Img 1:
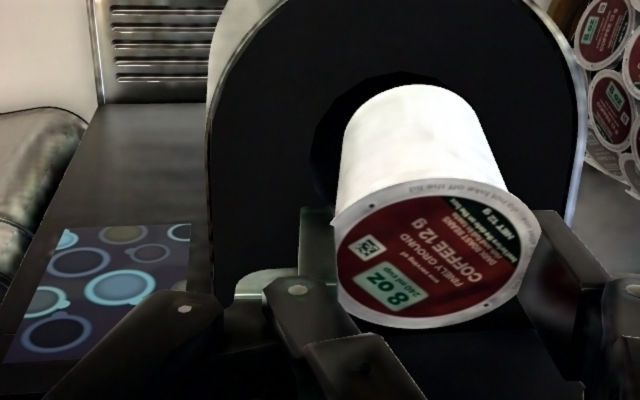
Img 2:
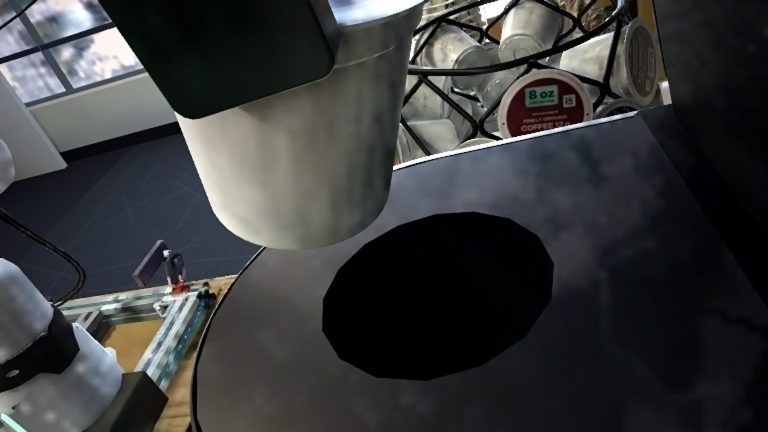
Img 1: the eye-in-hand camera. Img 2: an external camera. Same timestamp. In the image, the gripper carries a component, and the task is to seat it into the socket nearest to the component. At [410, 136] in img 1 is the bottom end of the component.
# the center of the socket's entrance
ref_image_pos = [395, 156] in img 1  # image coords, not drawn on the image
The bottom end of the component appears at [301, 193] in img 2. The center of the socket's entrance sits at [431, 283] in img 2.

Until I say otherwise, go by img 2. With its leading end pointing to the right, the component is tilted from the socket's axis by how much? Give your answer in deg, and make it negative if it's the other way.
-15

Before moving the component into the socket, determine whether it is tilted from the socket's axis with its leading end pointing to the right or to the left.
left

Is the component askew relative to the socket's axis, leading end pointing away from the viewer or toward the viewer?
away

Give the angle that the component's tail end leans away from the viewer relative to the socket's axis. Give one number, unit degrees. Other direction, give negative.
-13

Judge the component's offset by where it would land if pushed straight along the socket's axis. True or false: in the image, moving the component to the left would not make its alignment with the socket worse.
False

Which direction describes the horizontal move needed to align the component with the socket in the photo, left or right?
Right
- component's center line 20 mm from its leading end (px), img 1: [417, 186]
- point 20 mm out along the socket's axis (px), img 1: [409, 180]
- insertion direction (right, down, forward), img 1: [-0.12, -0.42, 0.90]
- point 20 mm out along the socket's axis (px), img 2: [409, 216]
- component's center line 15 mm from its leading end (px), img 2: [295, 131]
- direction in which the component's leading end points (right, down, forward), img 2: [-0.03, 0.74, 0.67]
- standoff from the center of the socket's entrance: 33.5 mm
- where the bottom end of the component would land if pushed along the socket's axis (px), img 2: [353, 307]
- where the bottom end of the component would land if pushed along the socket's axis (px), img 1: [384, 99]
